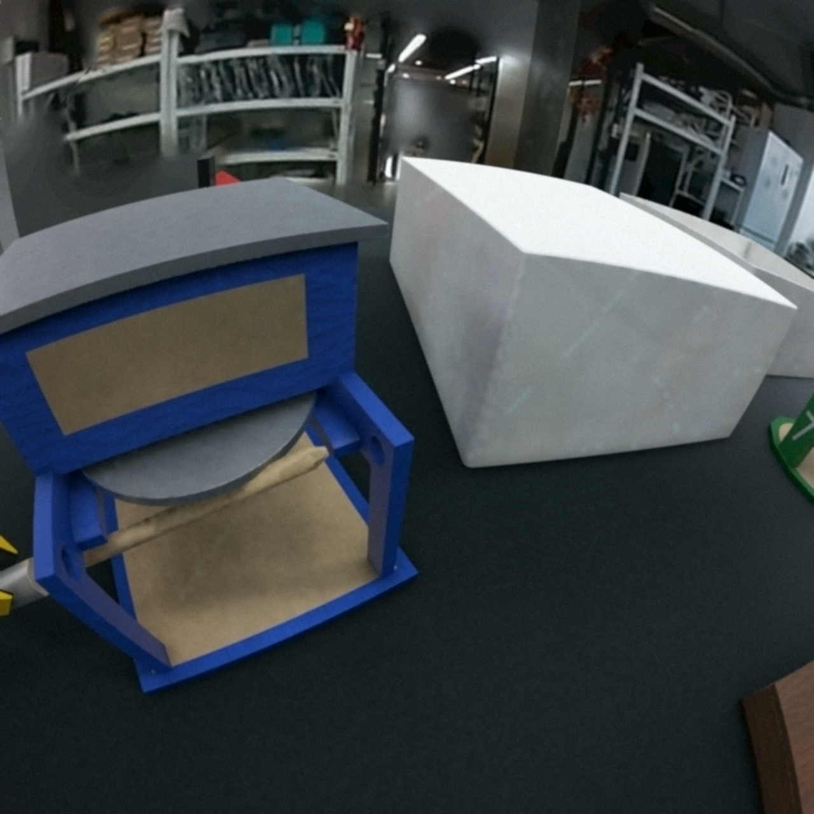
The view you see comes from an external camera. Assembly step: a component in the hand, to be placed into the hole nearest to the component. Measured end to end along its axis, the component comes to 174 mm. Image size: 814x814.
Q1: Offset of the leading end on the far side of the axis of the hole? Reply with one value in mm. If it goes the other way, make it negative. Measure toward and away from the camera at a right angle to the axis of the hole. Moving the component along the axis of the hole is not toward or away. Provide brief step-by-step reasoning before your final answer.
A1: Leading end at (327, 451), hole at (376, 449)
Gap along the axis ≈ 15.9 mm
Pushed straight in, it lands at (367, 435)
Its miss has a component of 3.3 px farther from the camera
Scale that way ≈ 1.02 px/mm
Offset = 3.3 / 1.02 = 3.2 mm
Final answer: +3.2
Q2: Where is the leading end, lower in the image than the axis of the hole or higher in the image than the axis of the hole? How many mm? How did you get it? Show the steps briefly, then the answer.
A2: Leading end at (327, 451), hole at (376, 449)
Gap along the axis ≈ 15.9 mm
Pushed straight in, it lands at (367, 435)
Its miss has a component of 16.1 px up in the image
Scale that way ≈ 2.81 px/mm
Offset = 16.1 / 2.81 = 5.7 mm
Final answer: Higher, 5.7 mm
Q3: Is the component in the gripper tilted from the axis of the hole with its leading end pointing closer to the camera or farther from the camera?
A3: Closer
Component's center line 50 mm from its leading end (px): (201, 506)
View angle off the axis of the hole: 68°
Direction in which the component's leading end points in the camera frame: [0.90, -0.40, 0.19]
